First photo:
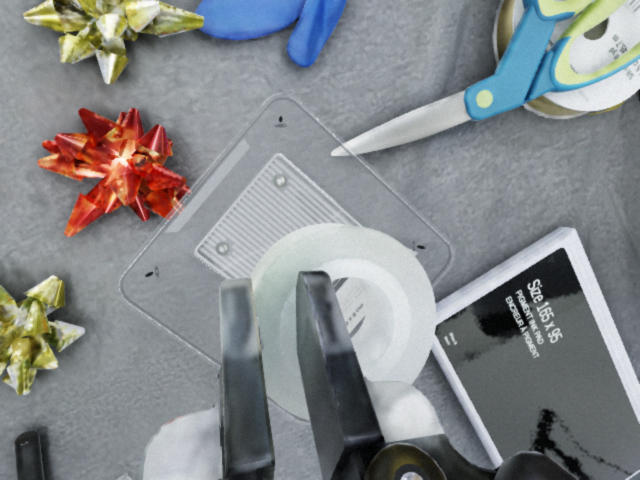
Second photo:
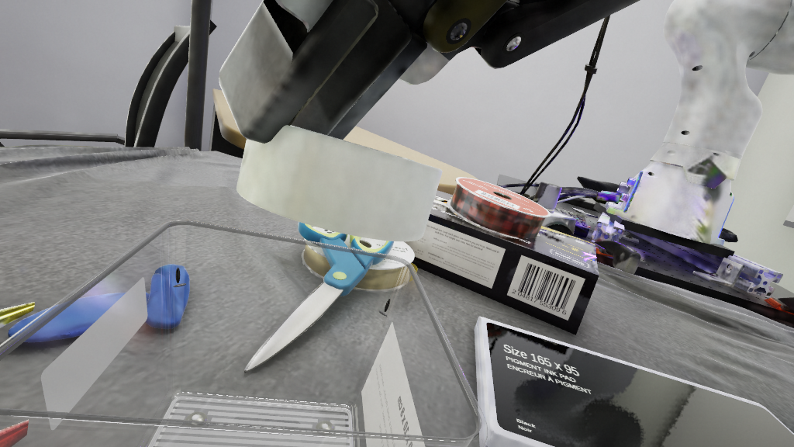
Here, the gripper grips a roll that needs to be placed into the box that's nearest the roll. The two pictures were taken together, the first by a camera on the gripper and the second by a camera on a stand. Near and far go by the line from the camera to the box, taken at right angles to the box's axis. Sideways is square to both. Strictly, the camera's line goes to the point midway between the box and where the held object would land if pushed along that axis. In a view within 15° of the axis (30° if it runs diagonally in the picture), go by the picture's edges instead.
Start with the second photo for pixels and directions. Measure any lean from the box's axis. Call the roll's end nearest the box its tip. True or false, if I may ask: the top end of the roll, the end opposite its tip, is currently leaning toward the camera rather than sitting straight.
False

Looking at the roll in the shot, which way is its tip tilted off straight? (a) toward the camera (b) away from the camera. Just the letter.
a

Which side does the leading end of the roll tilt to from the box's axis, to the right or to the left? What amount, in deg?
left, 3°

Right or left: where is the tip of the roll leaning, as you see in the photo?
left

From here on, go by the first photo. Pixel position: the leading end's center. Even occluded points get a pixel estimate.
(327, 307)

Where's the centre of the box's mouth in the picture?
(296, 270)

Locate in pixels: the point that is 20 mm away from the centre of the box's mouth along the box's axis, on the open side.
(302, 283)

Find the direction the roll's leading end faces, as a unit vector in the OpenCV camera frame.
[-0.25, -0.09, 0.96]

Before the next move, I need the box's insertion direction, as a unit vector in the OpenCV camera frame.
[-0.15, -0.13, 0.98]

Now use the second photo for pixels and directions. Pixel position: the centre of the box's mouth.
(285, 295)

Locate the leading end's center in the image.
(334, 210)

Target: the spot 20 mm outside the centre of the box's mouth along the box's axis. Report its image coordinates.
(296, 234)

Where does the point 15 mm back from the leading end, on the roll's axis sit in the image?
(347, 159)

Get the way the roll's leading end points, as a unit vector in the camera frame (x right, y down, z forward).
[-0.27, 0.95, 0.17]

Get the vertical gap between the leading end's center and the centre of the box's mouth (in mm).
29.0 mm

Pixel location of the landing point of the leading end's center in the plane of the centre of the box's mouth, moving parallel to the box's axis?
(315, 299)

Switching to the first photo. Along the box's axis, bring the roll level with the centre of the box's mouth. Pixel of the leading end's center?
(315, 283)

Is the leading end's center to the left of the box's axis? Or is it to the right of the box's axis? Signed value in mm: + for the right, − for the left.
+4.2

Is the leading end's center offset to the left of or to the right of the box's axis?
right
